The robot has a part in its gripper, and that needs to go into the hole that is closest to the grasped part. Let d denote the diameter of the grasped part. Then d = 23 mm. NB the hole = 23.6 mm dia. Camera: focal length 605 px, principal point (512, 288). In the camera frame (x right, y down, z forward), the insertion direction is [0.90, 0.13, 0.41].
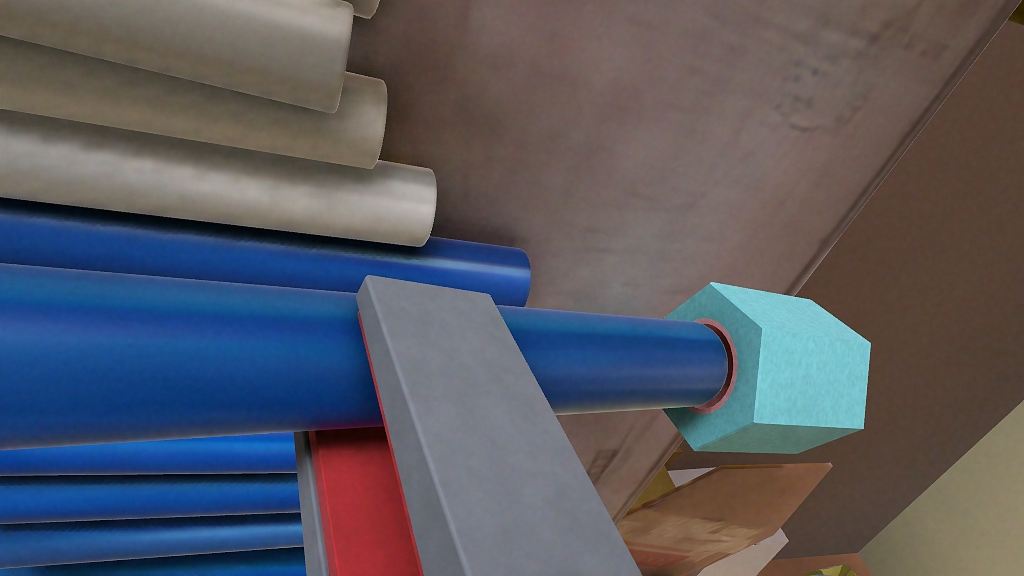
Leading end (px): (691, 363)
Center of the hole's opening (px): (701, 365)
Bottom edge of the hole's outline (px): (698, 408)
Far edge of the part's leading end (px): (656, 360)
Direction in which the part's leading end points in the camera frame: [0.78, 0.08, 0.63]
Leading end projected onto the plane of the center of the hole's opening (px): (705, 365)
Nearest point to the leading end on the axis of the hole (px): (687, 364)

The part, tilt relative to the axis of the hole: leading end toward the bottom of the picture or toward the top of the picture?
Up

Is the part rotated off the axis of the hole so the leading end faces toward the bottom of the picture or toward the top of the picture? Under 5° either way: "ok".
ok

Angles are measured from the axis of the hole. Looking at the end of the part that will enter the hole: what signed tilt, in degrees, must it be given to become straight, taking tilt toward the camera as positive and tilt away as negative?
14.3°

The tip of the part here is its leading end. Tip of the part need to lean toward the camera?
Yes

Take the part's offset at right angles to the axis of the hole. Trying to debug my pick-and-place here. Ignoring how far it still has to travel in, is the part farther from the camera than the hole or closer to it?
Closer

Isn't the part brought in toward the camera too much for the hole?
Yes
